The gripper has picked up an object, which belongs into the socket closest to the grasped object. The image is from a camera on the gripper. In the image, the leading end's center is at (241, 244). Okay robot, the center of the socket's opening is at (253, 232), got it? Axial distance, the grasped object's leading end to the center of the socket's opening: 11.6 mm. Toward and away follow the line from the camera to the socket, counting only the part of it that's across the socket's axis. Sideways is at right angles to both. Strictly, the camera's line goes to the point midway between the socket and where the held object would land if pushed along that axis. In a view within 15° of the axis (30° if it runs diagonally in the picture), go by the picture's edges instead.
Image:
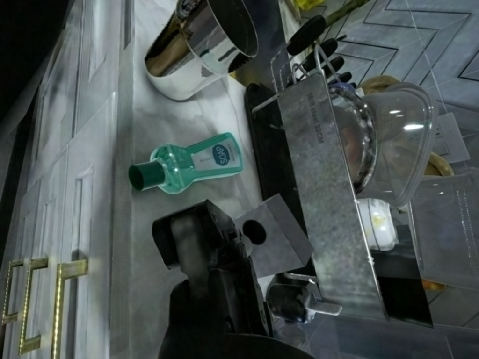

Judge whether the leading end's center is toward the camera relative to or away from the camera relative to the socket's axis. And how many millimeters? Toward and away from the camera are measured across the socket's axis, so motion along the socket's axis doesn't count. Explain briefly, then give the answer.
Leading end at (241, 244), socket at (253, 232)
Gap along the axis ≈ 11.6 mm
Pushed straight in, it lands at (248, 238)
Its miss has a component of 8.0 px away from the camera
Scale that way ≈ 0.76 px/mm
Offset = 8.0 / 0.76 = 10.5 mm
Final answer: away, 10.5 mm

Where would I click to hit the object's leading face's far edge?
(235, 249)

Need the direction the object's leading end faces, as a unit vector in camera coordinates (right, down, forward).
[0.46, -0.29, 0.84]
